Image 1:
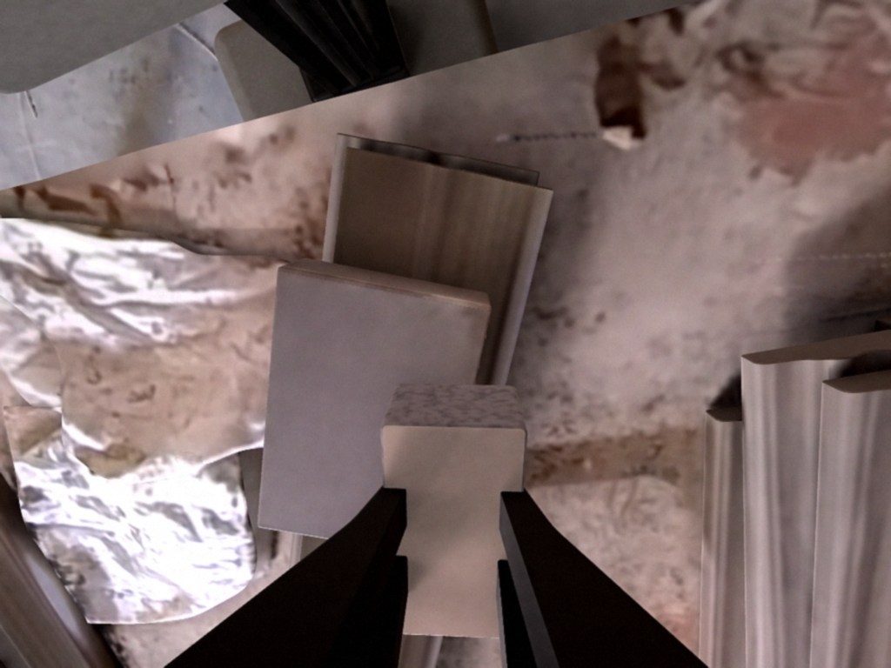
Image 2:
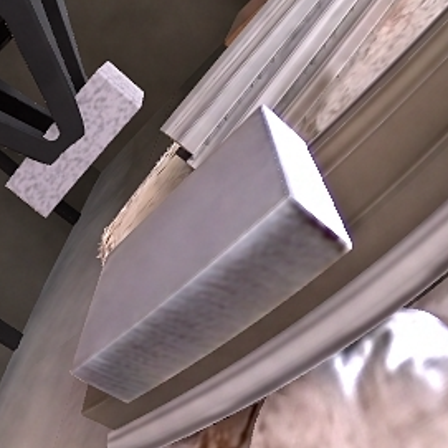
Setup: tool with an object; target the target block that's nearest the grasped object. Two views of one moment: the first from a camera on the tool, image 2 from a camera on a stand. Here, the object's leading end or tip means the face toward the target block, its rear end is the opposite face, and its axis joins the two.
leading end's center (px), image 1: [454, 483]
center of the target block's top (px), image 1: [363, 428]
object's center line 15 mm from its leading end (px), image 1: [452, 524]
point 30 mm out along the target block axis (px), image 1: [339, 481]
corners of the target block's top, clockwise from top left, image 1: [275, 265], [493, 307], [435, 561], [255, 528]
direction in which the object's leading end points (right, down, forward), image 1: [0.04, -0.30, 0.95]
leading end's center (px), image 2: [95, 153]
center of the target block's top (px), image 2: [166, 236]
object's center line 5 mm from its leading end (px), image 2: [85, 145]
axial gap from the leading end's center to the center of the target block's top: 33.4 mm
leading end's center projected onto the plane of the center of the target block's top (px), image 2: [160, 203]
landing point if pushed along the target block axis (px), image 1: [456, 423]
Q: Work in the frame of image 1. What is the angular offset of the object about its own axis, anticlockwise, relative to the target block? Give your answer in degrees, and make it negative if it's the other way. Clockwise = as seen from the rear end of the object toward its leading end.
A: 11
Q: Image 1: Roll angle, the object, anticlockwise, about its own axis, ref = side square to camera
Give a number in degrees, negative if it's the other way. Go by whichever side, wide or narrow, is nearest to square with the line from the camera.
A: 1
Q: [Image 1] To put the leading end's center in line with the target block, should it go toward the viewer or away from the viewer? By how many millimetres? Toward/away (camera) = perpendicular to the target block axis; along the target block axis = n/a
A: away, 10.0 mm
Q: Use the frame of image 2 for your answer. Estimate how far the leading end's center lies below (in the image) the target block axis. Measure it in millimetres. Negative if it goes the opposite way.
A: -8.4
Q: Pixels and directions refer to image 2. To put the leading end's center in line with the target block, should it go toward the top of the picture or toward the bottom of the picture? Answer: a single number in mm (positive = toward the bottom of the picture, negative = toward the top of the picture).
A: 8.4
